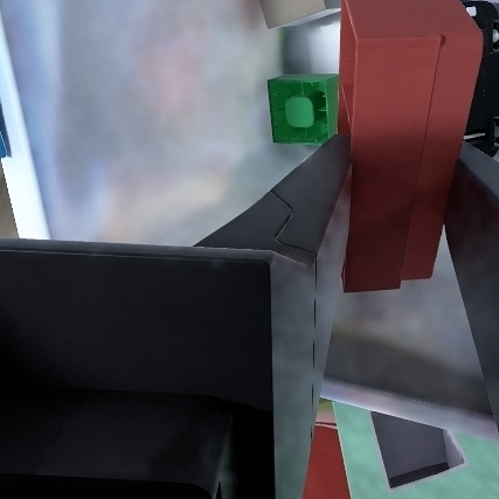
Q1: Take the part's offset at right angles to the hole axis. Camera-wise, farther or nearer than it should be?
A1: Farther
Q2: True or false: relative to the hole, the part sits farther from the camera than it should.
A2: True
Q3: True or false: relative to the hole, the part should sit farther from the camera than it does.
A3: False
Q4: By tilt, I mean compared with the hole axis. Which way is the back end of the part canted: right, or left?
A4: It's canted right.
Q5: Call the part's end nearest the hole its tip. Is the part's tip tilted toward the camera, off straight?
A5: No.
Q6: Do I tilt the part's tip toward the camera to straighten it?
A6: Yes.
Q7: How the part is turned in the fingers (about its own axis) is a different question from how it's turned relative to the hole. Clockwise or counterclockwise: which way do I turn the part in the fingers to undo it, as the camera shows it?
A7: clockwise
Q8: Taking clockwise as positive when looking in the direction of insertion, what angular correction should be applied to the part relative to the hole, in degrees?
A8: -6°
